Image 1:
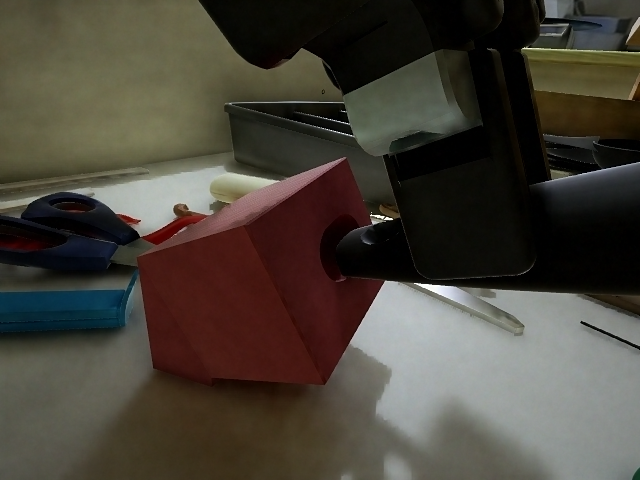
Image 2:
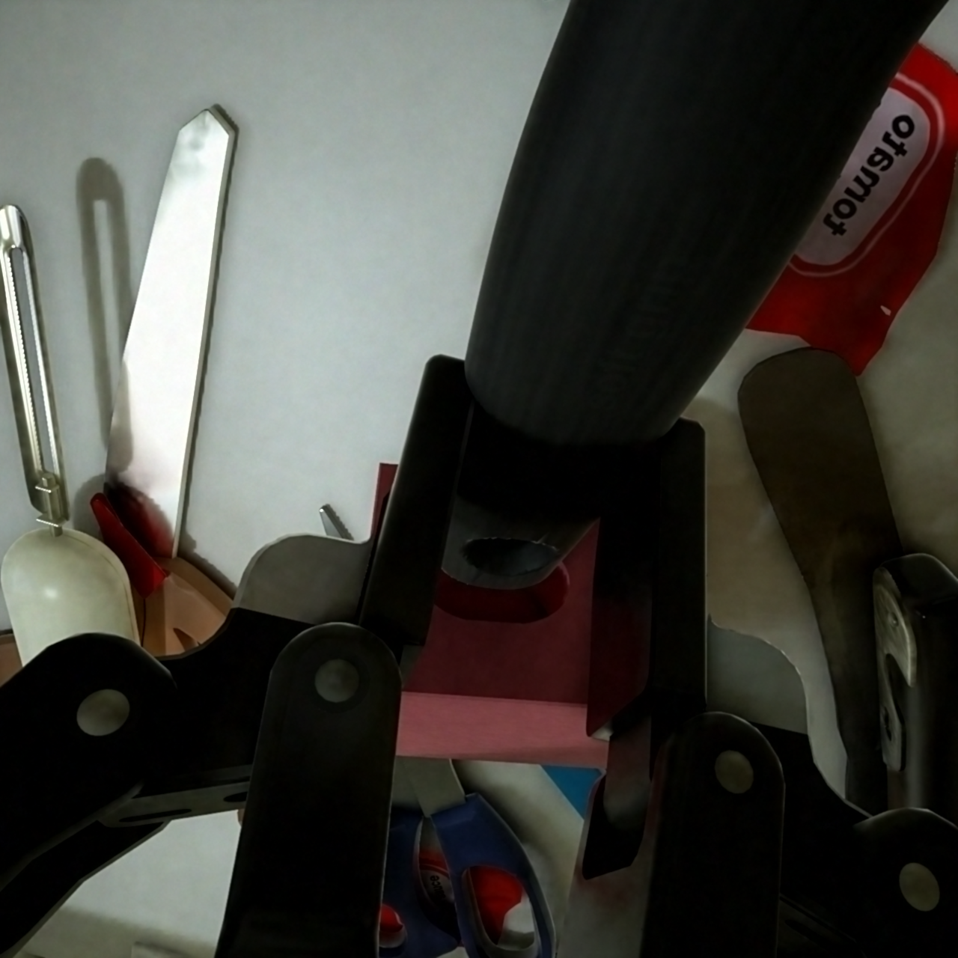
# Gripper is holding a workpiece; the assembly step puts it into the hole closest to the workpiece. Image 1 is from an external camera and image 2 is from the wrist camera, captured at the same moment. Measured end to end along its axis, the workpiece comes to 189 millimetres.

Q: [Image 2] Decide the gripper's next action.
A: Swing the workpiece's rear end 6 degrees left and 4 degrees to the near side, pivoting on its leading end. Move the workpiece 1.4 mm right and 2.2 mm to the near side. Then guide it straight in.
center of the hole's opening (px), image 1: (343, 246)
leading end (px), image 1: (349, 251)
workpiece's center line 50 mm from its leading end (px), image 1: (552, 233)
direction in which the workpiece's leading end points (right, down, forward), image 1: [-0.77, 0.09, 0.64]
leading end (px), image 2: (491, 563)
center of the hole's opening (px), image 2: (496, 578)
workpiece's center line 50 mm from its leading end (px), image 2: (574, 378)
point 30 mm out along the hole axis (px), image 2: (518, 491)
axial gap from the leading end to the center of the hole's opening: 0.5 mm
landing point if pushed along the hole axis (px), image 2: (490, 565)
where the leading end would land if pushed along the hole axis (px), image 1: (347, 251)
